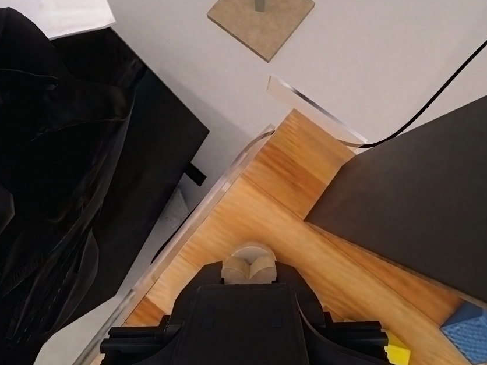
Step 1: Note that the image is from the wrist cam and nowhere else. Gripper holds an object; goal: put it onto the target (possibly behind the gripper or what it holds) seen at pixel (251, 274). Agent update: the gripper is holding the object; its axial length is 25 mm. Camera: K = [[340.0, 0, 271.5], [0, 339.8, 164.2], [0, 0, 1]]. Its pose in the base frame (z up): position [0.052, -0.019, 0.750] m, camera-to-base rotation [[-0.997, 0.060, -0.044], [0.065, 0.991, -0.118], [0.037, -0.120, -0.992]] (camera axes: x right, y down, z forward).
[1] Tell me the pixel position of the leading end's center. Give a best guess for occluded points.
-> (250, 279)
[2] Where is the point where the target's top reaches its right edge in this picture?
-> (279, 274)
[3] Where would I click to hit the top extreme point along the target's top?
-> (251, 246)
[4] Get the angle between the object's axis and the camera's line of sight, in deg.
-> 15°
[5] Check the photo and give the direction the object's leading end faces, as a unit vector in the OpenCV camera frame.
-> [-0.04, 0.06, 1.00]
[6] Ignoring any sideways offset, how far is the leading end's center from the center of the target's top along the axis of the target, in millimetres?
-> Can't tell exactly from nearly end-on: probably 0 to 18 mm. A look from the side would settle it.
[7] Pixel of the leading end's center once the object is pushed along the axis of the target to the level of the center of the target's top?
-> (250, 278)
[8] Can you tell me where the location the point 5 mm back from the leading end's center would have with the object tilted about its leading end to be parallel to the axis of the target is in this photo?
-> (250, 281)
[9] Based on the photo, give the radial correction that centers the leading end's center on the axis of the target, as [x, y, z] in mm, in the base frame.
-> [-0.6, -1.8, 0.0]
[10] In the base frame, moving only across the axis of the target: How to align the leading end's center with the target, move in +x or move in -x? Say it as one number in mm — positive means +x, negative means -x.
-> -0.6
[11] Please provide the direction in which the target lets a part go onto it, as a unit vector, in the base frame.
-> [0.00, 0.00, -1.00]
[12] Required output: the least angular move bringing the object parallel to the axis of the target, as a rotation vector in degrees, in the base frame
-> [4, 0, 0]
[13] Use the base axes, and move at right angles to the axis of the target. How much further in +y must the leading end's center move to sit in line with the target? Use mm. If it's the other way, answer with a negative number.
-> -1.8
